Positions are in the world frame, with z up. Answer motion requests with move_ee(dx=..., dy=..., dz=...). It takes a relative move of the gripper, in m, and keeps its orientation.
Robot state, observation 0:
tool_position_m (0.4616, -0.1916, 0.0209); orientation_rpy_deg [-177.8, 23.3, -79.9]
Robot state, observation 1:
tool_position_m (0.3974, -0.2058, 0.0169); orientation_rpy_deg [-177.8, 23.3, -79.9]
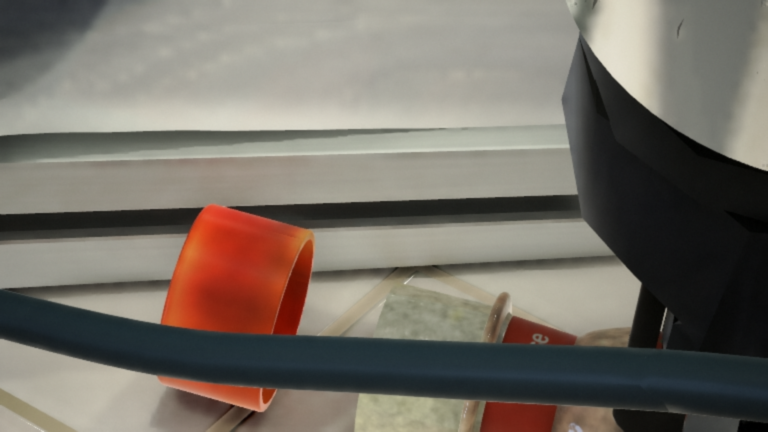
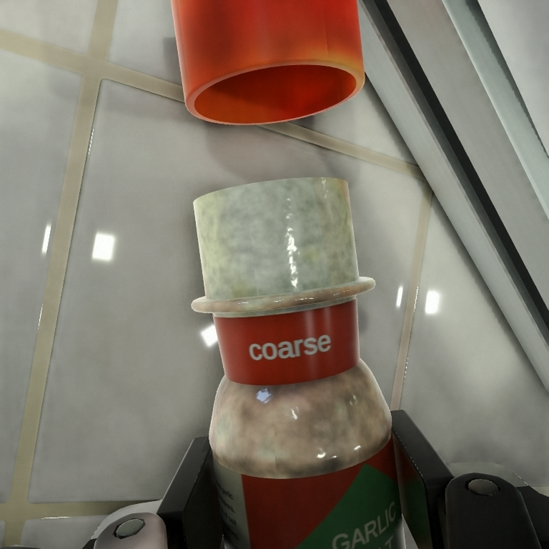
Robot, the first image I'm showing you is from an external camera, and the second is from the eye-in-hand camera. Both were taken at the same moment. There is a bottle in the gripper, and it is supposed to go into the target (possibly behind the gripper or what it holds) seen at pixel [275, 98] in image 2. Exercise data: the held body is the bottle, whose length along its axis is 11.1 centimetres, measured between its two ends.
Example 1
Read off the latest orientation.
[-177.8, 23.3, -79.9]
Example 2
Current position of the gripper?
(0.3974, -0.2058, 0.0169)
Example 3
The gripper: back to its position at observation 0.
move_ee(dx=0.0642, dy=0.0142, dz=0.0040)
